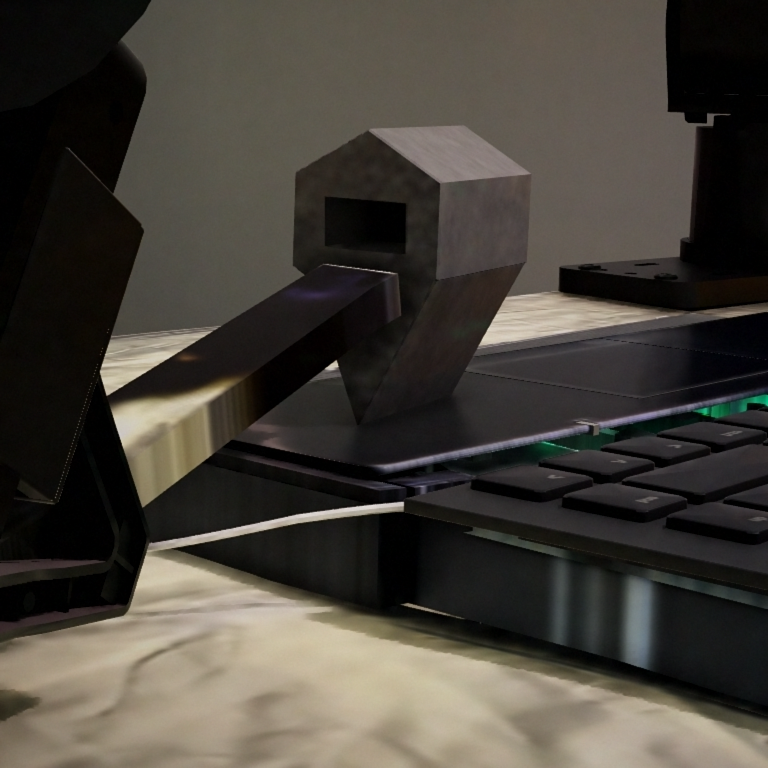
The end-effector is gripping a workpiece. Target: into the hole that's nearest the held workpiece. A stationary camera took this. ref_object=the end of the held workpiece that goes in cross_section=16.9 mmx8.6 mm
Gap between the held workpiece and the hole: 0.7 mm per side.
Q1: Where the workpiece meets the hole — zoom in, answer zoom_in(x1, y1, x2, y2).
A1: zoom_in(180, 90, 520, 430)
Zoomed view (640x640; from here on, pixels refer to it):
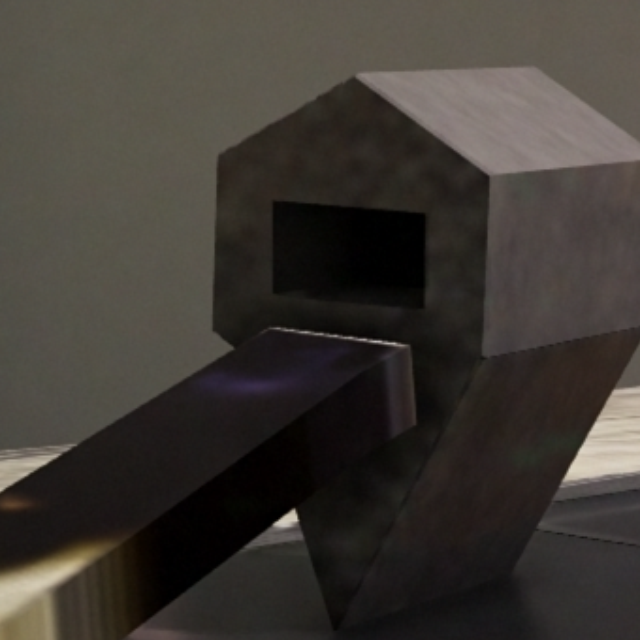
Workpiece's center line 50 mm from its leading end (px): [106, 530]

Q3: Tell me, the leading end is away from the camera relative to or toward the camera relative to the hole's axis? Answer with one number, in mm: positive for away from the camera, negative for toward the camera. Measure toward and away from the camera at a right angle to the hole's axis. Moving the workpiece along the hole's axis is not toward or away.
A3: -1.3

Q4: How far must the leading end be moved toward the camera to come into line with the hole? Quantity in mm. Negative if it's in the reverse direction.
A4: -1.3
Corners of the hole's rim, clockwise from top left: [272, 200], [427, 212], [423, 310], [269, 295]
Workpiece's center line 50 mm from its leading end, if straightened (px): [89, 424]
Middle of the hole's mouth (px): [347, 254]
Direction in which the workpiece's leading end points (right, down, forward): [0.42, -0.33, 0.85]
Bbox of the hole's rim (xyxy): [269, 200, 427, 310]
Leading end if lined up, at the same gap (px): [314, 259]

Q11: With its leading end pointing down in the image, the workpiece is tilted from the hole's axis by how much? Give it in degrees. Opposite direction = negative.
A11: -11

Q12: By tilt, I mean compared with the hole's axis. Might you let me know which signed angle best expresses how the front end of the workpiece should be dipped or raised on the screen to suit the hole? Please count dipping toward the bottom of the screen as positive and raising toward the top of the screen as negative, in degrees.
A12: +11°
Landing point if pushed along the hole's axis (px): [377, 367]

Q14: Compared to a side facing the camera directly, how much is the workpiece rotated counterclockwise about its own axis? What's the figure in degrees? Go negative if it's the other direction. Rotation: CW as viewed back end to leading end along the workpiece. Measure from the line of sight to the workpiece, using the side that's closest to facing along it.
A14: -35
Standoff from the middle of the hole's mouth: 7.5 mm
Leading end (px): [344, 374]
